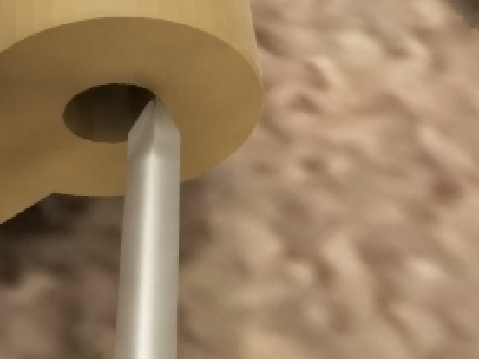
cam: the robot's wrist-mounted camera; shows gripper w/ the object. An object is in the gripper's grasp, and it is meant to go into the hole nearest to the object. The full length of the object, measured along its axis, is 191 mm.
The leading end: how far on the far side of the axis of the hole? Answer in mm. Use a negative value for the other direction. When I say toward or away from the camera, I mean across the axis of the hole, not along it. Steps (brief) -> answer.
Leading end at (156, 101), hole at (113, 114)
Gap along the axis ≈ 1.5 mm
Pushed straight in, it lands at (155, 89)
Its miss has a component of 21.1 px closer to the camera
Scale that way ≈ 5.92 px/mm
Offset = 21.1 / 5.92 = 3.6 mm
Final answer: -3.6

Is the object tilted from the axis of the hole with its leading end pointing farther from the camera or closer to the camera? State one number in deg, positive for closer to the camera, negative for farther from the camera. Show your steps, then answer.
If it were straight, the object would be seen about 54° from end-on
It's seen about 45° from end-on
Its back end leans 54 - 45 = 9° closer to the camera, so its leading end points farther from the camera
Final answer: -9

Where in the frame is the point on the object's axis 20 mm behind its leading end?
(150, 265)

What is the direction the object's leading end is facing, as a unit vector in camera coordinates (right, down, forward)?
[0.02, -0.60, 0.80]
